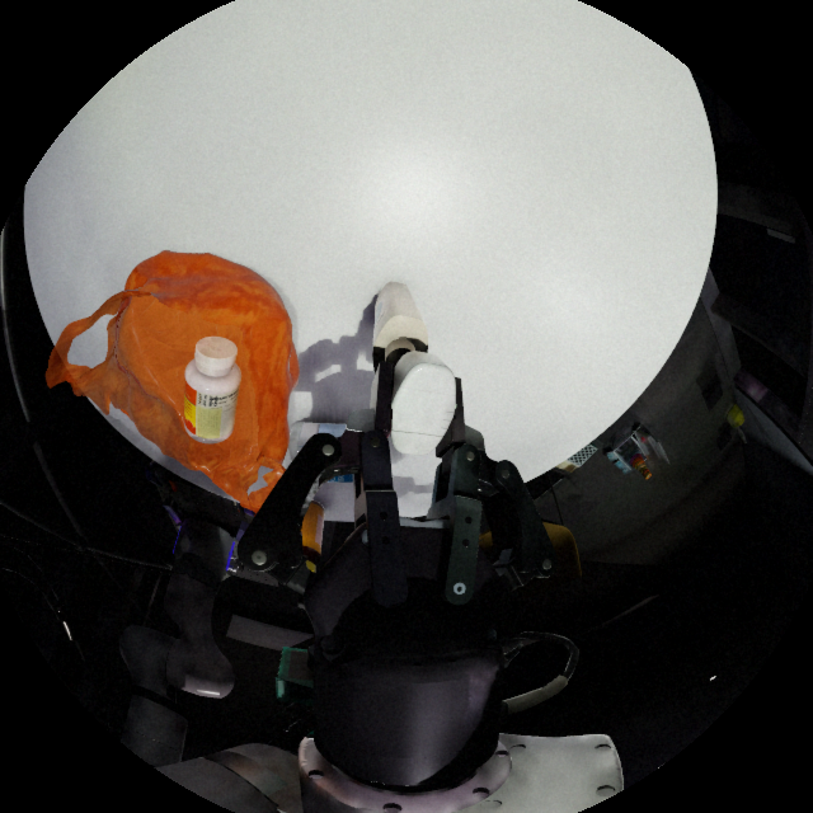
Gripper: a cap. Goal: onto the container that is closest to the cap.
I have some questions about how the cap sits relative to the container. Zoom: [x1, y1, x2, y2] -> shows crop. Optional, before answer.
[330, 320, 470, 460]
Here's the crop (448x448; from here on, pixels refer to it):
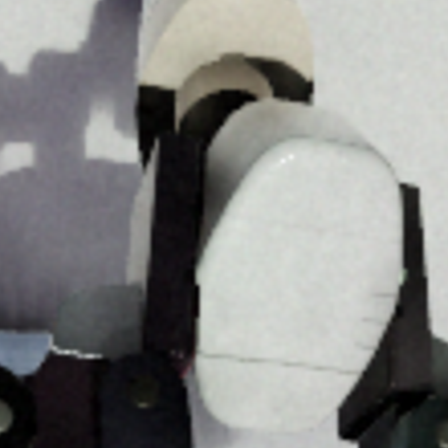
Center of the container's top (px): x=229, y=136
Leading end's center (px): x=271, y=238
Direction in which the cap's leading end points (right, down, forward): [-0.14, -0.40, 0.90]
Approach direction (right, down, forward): [-0.09, -0.58, 0.81]
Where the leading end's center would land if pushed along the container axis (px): x=260, y=184
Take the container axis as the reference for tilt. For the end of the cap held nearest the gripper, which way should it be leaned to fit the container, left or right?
left
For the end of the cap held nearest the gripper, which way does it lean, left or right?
right
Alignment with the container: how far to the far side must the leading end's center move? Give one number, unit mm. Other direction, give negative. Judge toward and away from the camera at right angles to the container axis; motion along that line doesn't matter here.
-10.3
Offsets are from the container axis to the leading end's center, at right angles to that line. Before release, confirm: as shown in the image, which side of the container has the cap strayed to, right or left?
Right
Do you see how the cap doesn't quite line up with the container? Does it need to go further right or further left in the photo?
It needs to go further left.
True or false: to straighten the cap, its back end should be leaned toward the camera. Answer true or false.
false
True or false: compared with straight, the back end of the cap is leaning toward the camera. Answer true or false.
true
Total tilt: 11.7 degrees
